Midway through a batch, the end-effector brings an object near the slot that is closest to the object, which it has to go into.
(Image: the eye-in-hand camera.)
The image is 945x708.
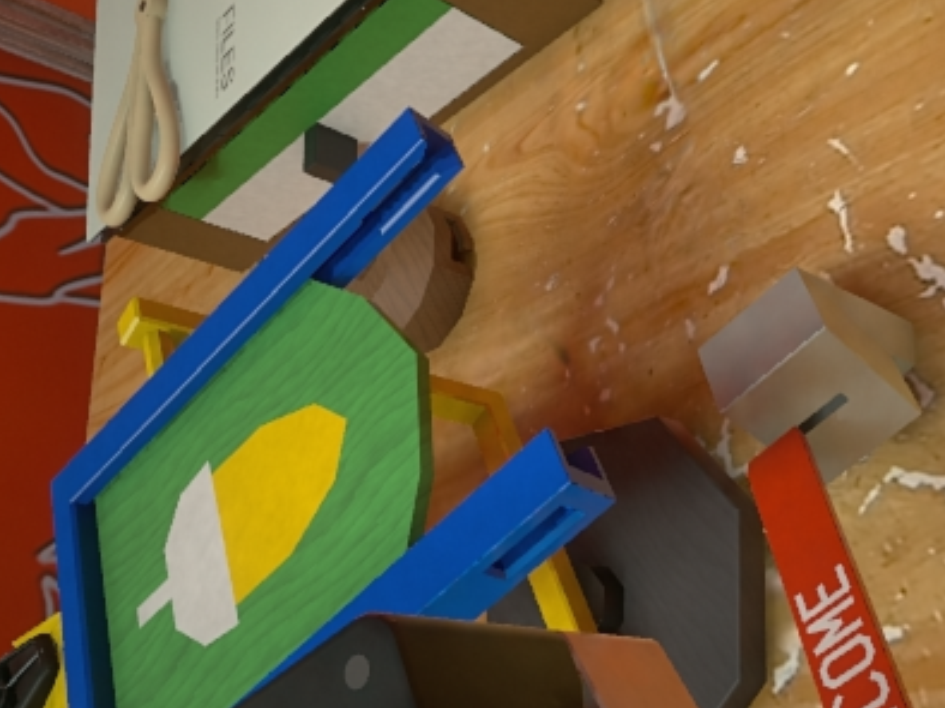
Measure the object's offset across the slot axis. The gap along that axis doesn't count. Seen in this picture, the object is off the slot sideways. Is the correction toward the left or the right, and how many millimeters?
Toward the right, 13 mm
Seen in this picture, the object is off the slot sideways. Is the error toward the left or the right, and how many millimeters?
Toward the left, 13 mm
